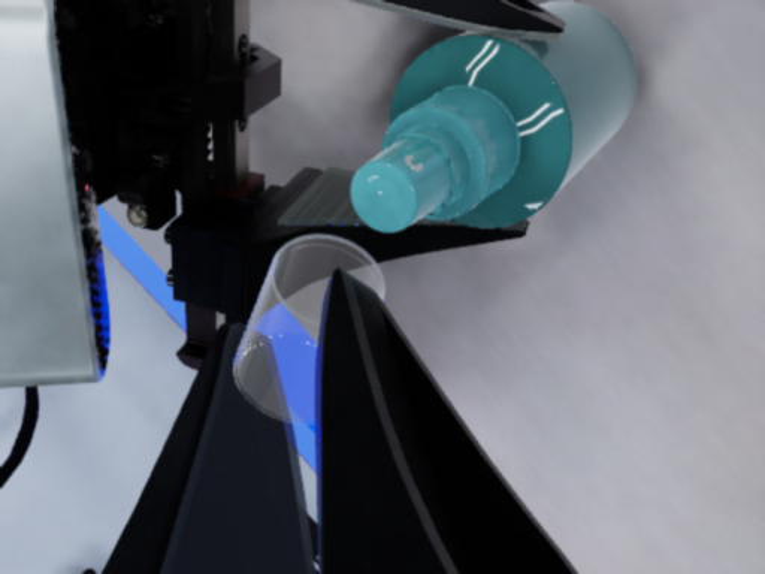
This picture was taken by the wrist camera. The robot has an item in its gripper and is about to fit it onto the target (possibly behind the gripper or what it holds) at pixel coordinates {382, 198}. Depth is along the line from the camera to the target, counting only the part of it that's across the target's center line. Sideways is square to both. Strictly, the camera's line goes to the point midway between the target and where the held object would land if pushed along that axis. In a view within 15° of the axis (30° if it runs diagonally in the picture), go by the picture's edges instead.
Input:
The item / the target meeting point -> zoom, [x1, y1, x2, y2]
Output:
[160, 110, 490, 440]
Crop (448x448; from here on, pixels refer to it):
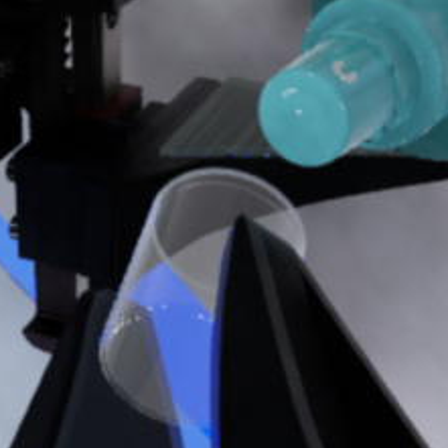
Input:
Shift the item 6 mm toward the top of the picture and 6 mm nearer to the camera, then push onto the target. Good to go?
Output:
Not yet. Swing the item's back end 21° toward the top of the picture and 7° further from the camera, pivoting on its leading end. Then make that move, and guide it straight on.
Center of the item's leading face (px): (227, 233)
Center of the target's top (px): (301, 119)
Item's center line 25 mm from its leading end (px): (181, 370)
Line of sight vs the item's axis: 40°
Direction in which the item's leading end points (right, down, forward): [0.16, -0.62, 0.77]
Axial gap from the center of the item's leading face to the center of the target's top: 21 mm
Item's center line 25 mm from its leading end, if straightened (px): (110, 323)
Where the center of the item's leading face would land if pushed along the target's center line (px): (301, 176)
